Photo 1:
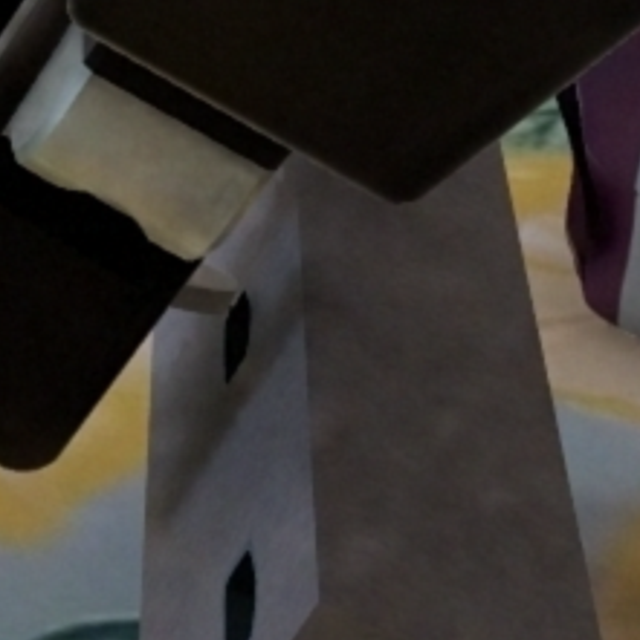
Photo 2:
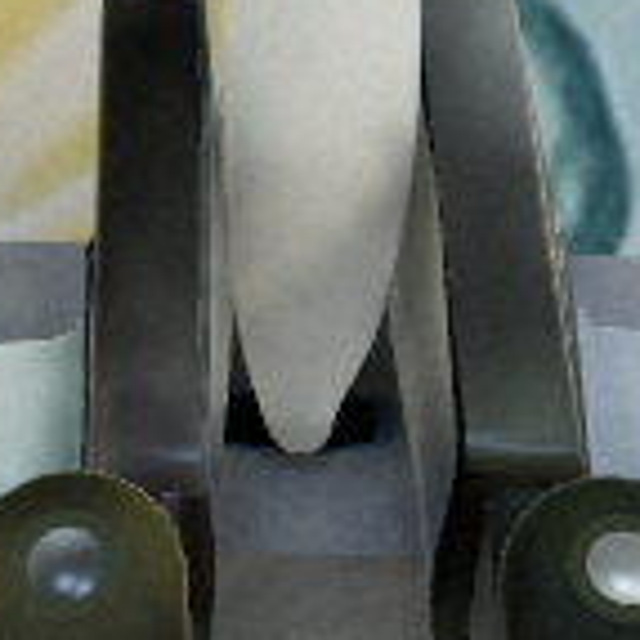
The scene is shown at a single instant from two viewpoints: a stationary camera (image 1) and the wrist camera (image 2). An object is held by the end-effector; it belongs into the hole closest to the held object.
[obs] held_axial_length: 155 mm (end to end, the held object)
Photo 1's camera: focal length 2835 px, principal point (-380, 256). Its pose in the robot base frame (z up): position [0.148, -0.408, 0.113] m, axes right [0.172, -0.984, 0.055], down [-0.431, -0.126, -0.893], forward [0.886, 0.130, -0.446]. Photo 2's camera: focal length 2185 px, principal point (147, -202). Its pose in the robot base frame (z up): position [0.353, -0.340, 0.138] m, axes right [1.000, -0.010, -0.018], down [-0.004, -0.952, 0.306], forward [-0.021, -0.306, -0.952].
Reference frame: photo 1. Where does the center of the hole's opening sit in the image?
(237, 333)
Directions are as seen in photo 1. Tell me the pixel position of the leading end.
(231, 298)
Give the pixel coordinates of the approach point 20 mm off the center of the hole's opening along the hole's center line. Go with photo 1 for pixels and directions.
(16, 232)
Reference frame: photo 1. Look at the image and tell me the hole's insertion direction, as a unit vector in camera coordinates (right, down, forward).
[0.91, 0.42, 0.03]
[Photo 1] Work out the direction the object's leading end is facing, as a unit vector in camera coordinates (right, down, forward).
[0.94, 0.35, -0.03]
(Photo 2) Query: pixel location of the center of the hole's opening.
(294, 423)
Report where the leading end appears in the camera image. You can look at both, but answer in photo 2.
(298, 438)
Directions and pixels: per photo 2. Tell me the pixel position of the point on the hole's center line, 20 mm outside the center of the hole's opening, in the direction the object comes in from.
(302, 230)
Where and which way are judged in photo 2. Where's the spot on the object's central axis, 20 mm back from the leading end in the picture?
(311, 220)
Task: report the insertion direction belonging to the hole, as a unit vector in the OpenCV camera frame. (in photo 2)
[0.02, 0.79, 0.61]
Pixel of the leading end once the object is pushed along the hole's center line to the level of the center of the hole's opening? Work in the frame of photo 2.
(297, 455)
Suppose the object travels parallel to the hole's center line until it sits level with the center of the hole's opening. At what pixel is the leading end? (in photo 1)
(252, 308)
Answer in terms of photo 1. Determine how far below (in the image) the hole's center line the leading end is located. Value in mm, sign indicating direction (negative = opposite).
-2.4
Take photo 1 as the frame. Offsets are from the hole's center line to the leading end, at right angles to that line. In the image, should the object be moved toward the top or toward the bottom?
Bottom
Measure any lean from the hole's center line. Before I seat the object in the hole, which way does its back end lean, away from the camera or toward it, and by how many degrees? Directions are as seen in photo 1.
Away from the camera, by 3 degrees.
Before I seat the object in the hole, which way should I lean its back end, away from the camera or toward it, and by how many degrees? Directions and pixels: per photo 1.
Toward the camera, by 3 degrees.
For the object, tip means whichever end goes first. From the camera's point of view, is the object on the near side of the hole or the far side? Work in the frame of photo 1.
The near side.
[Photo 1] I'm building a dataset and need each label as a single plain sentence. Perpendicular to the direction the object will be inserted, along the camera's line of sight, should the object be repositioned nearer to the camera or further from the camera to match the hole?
It should be repositioned further from the camera.
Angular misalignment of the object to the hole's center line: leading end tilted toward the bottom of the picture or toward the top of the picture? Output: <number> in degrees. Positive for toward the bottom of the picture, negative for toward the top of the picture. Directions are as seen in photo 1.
-4
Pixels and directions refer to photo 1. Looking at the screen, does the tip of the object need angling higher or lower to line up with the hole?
Lower
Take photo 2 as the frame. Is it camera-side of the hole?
Yes.
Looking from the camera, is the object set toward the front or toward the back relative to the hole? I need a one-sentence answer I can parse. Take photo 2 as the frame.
It is set toward the front.
